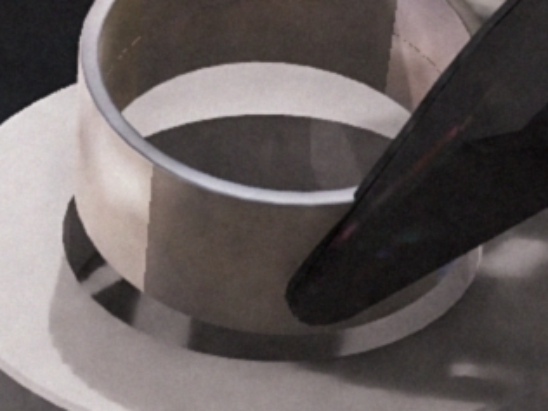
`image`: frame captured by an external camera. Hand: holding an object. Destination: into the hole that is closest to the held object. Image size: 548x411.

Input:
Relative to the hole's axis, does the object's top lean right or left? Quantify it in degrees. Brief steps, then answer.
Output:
Leading end at [273, 187]
10 mm back along its center line: [281, 121]
If it were straight, that would be at [275, 111]
The difference has a component of 5.5 px right
At about 9.38 px/mm, that's 5.5 / 9.38 = 0.6 mm
Its top leans asin(0.6 / 10) = 3° that way, so its leading end points left
So: Right, 3 degrees
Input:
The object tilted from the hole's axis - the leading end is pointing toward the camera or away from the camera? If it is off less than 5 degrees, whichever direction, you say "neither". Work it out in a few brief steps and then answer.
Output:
Leading end at [273, 187]
10 mm back along its center line: [281, 121]
If it were straight, that would be at [275, 111]
The difference has a component of 8.6 px toward the camera
At about 5.24 px/mm, that's 8.6 / 5.24 = 1.6 mm
Its top leans asin(1.6 / 10) = 9° that way, so its leading end points away from the camera
So: Away
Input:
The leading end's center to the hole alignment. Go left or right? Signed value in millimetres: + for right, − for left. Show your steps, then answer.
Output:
Leading end at [273, 187], hole at [271, 231]
Gap along the axis ≈ 5.7 mm
Pushed straight in, it lands at [272, 229]
Its miss has a component of 1.0 px right
Scale that way ≈ 9.15 px/mm
Offset = 1.0 / 9.15 = 0.1 mm
So: -0.1
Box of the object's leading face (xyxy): [74, 51, 475, 336]
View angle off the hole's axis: 54 degrees
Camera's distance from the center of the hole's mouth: 37.7 cm
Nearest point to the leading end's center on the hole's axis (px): [272, 189]
